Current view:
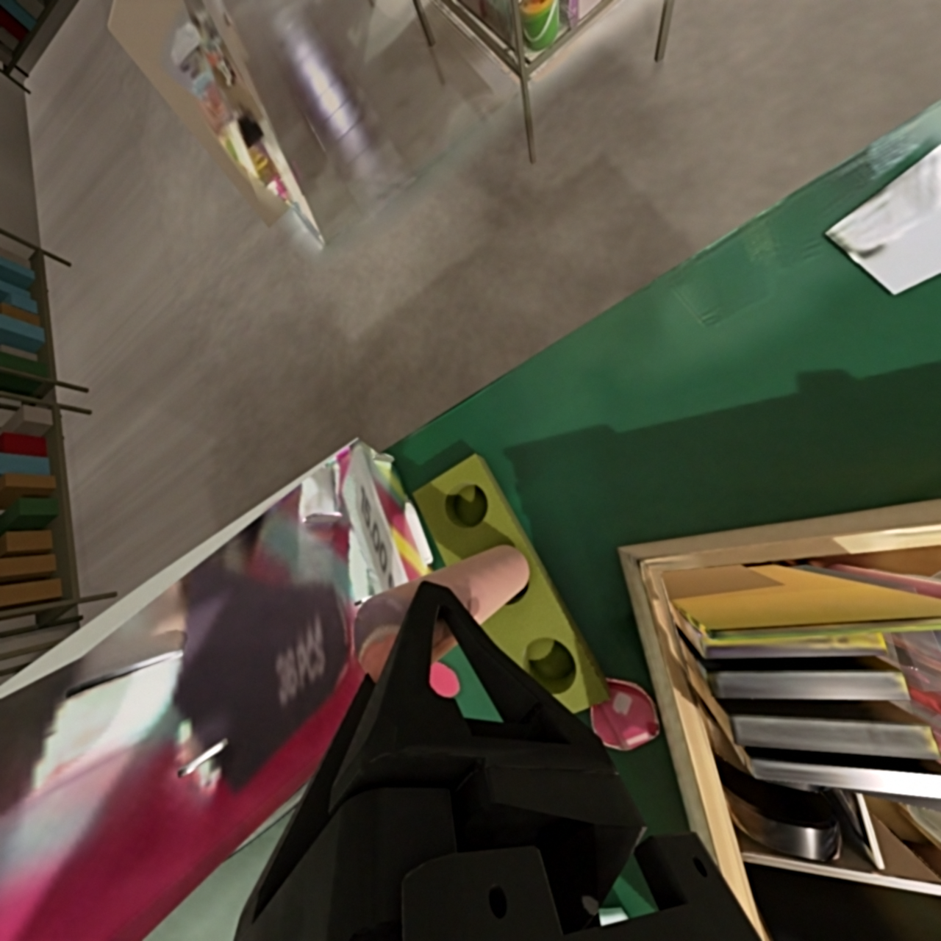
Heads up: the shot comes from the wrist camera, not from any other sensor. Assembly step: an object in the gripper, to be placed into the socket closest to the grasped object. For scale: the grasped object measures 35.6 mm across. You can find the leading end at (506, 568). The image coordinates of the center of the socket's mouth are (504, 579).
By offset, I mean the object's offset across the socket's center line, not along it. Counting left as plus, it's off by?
-3.9 mm

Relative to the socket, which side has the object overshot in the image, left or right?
Right

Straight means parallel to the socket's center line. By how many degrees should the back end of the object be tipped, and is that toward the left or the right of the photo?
10°, toward the right.

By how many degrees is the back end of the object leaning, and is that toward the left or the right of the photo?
10°, toward the left.

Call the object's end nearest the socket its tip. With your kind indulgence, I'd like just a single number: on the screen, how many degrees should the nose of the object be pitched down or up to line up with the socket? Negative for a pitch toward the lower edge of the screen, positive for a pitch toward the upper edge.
-4°

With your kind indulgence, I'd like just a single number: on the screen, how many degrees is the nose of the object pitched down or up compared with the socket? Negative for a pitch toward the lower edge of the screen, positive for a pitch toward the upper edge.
+4°

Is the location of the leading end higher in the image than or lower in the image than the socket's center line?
higher

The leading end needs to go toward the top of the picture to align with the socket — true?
no
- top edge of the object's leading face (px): (505, 544)
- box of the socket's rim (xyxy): [481, 554, 528, 604]
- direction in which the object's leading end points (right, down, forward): [0.48, 0.06, 0.88]

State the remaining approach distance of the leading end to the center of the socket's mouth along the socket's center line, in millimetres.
Can't tell exactly at this size: probably 0 to 13 mm. A closer look would settle it.
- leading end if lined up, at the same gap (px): (502, 581)
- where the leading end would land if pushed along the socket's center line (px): (508, 567)
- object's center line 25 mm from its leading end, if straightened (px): (499, 575)
